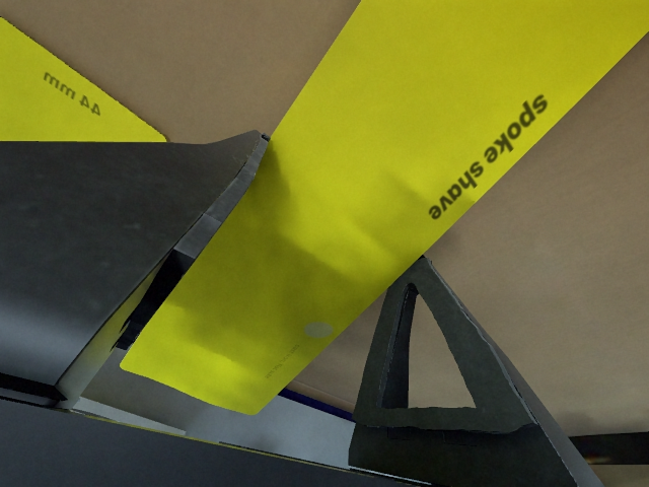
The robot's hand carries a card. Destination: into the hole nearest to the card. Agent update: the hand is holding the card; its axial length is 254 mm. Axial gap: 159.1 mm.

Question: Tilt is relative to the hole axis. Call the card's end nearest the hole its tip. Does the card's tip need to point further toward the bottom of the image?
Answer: No
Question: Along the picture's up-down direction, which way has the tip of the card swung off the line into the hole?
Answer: Downward
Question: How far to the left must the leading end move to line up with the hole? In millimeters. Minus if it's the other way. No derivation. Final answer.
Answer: 1.5
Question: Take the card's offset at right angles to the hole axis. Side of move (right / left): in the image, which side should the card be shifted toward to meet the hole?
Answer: Left
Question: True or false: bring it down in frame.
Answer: False
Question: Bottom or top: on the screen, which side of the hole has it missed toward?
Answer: bottom
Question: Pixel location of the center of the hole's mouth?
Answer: x=114, y=422
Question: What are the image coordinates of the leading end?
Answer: x=191, y=394
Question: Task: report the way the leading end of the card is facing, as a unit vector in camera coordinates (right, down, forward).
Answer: [-0.62, 0.72, 0.30]
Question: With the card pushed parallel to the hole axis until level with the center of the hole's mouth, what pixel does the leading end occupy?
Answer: x=115, y=424
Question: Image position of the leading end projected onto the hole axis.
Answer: x=189, y=391
